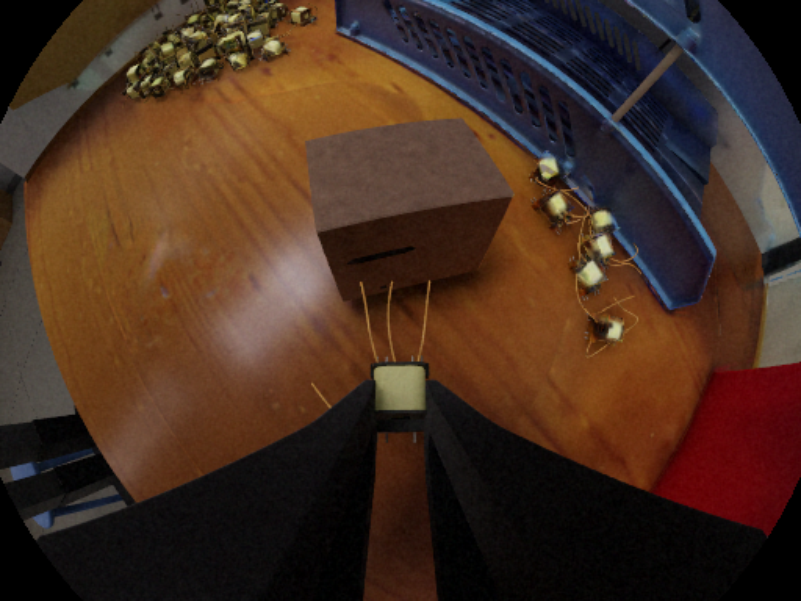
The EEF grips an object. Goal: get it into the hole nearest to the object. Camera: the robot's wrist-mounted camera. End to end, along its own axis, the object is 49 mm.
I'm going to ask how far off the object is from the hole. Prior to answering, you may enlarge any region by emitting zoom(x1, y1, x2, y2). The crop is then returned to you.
zoom(180, 190, 510, 520)
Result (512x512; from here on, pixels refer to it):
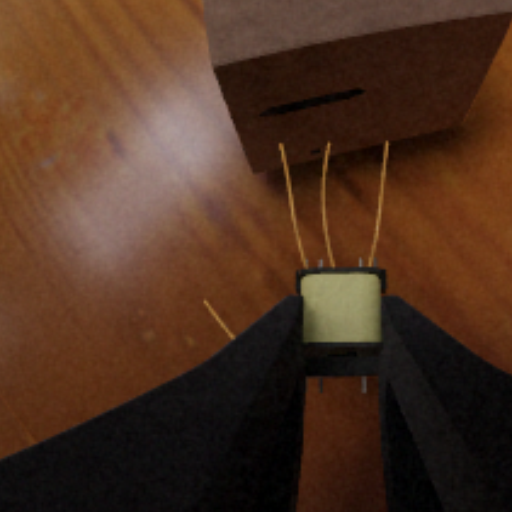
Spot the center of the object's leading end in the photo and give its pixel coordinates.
(334, 142)
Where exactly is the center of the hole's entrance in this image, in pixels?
(312, 102)
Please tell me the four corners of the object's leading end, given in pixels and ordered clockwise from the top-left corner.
(281, 142), (386, 140), (386, 143), (282, 145)
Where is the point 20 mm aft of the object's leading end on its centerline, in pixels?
(334, 231)
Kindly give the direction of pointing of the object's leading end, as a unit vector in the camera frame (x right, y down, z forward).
[-0.01, -0.85, 0.52]
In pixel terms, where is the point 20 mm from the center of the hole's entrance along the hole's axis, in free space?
(336, 185)
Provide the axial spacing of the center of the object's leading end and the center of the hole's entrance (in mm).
10.7 mm
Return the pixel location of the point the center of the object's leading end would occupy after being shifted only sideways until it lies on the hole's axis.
(324, 145)
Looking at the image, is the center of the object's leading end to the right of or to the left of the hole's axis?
Right
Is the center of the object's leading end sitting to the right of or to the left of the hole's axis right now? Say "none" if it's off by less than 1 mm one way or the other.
Right
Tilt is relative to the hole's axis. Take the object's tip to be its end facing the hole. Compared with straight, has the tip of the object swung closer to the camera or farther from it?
farther
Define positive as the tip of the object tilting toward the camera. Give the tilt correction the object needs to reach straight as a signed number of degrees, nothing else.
10
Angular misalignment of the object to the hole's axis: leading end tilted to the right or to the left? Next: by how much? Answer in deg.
Right, 13 deg
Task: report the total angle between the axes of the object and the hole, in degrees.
17 deg
